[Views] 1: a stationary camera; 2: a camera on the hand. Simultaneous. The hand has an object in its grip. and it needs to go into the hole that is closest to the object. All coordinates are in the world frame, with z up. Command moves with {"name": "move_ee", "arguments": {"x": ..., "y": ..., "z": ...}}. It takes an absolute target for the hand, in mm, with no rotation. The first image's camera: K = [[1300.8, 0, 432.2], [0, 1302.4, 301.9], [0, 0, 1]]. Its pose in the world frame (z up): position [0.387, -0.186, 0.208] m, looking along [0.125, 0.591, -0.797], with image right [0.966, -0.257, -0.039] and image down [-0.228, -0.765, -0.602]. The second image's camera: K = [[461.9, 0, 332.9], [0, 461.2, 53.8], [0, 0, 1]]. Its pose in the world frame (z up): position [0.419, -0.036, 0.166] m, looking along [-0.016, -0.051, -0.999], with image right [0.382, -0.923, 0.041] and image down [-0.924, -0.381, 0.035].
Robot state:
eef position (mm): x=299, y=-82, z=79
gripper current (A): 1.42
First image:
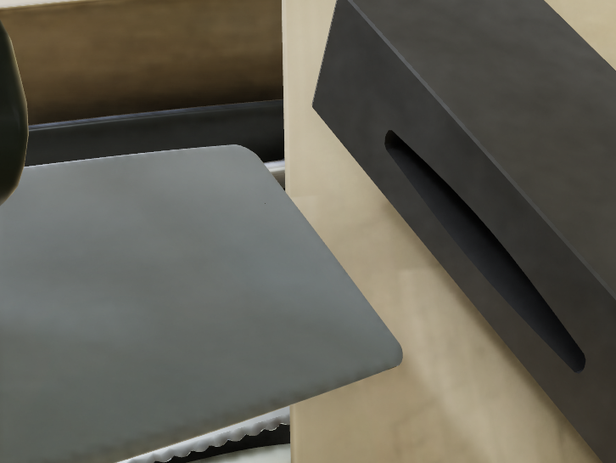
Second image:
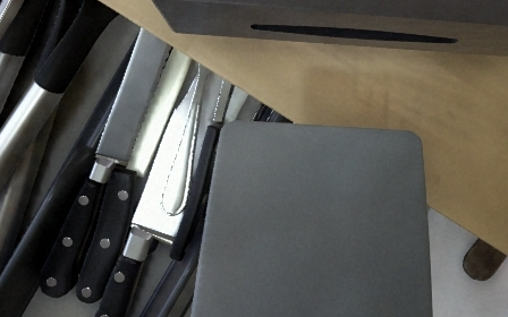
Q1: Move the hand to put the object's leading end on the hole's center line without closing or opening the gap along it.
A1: {"name": "move_ee", "arguments": {"x": 301, "y": -90, "z": 78}}
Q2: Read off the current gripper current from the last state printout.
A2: 1.42 A
